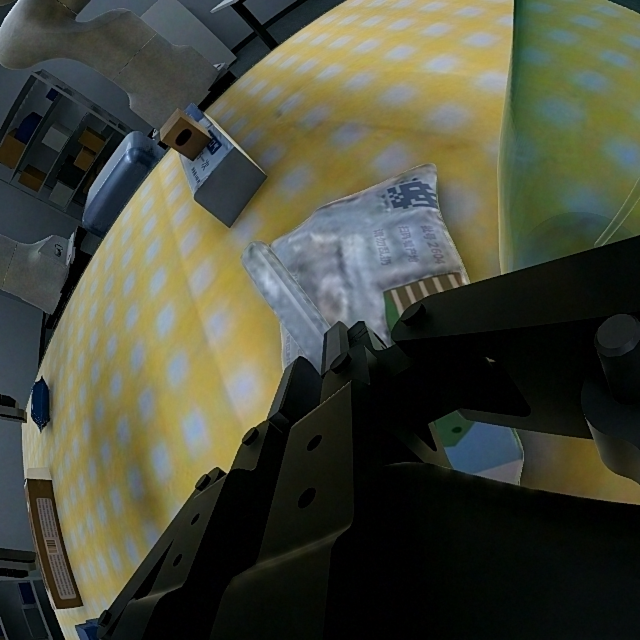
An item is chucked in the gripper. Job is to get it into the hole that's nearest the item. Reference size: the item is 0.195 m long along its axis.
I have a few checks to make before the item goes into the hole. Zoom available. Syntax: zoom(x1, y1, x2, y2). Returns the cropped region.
zoom(80, 90, 380, 390)
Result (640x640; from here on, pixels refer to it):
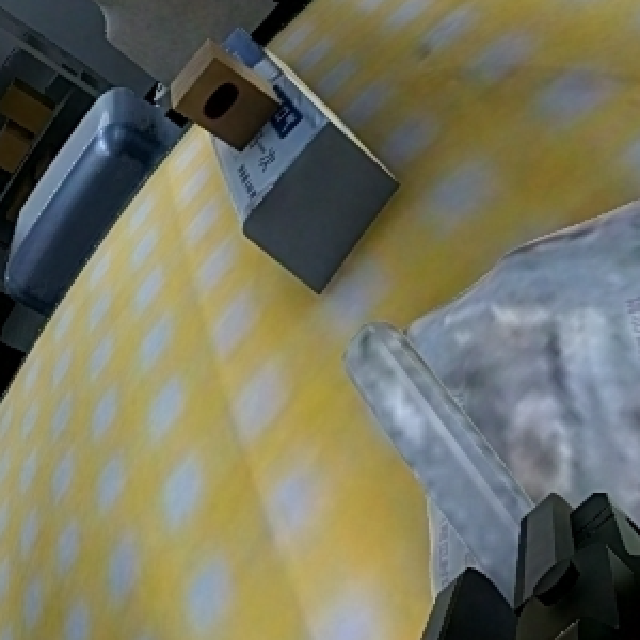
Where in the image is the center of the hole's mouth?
[220, 101]
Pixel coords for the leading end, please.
[359, 332]
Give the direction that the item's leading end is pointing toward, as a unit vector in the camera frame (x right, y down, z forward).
[-0.55, -0.77, 0.31]
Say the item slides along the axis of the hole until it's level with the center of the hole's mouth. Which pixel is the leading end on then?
[245, 91]
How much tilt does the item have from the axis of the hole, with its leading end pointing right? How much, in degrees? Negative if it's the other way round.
-7
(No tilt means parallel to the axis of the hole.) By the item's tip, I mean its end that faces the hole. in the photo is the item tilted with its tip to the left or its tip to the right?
left
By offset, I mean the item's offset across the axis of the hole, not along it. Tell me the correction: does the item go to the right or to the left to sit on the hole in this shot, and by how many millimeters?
To the left, 10.8 millimeters
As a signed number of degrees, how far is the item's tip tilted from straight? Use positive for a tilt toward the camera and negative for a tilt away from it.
+12°
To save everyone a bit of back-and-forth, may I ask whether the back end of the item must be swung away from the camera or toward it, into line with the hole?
Toward
